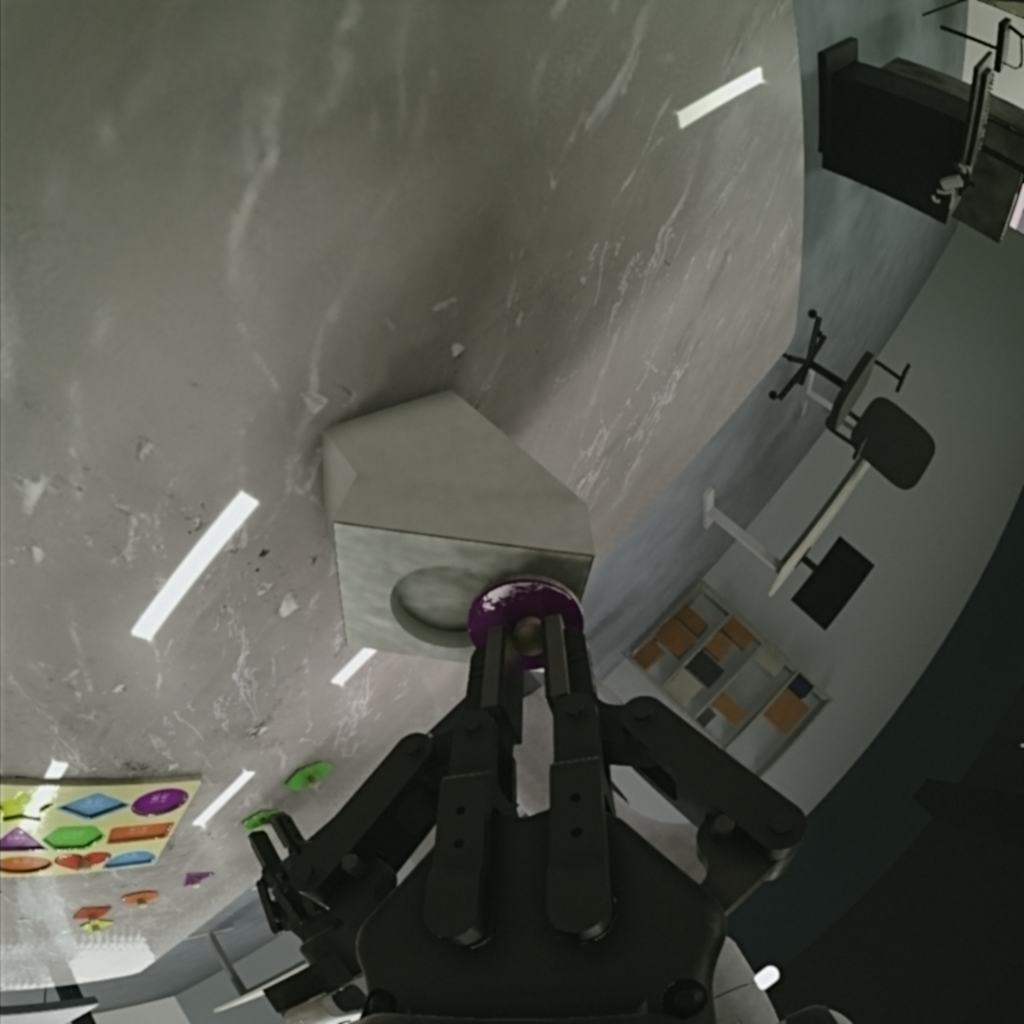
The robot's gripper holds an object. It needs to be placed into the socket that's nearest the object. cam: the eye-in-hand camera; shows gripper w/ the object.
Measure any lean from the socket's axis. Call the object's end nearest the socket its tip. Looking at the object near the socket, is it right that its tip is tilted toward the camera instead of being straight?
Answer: No
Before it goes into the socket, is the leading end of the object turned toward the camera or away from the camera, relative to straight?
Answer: away
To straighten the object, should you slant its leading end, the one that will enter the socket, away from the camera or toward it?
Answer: toward
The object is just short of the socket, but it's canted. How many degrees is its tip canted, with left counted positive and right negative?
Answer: -2°
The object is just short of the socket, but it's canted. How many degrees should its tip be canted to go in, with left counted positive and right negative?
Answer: +2°
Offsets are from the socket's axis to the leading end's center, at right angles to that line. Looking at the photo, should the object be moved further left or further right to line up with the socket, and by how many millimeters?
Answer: Further left, 29.4 mm
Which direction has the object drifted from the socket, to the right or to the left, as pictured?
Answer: It has drifted to the right.
